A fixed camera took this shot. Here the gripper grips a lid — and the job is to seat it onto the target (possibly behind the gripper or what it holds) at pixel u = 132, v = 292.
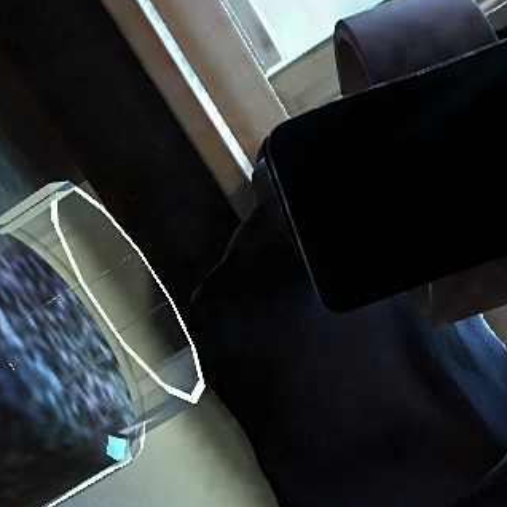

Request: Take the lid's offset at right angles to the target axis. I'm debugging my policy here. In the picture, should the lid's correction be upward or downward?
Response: Upward
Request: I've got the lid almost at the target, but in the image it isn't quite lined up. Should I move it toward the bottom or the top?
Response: top
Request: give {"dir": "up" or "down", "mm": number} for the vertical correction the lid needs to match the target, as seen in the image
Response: {"dir": "up", "mm": 5}
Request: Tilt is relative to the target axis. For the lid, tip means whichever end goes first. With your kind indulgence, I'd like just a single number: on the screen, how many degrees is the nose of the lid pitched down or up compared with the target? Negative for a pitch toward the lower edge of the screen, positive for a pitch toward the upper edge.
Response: +12.5°
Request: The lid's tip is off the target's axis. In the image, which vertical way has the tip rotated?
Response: Up
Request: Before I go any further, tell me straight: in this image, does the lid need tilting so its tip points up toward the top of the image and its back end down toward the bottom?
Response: No
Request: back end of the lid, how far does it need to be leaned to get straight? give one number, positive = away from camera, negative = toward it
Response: -5.4°
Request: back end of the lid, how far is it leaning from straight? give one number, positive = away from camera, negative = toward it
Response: +5.4°
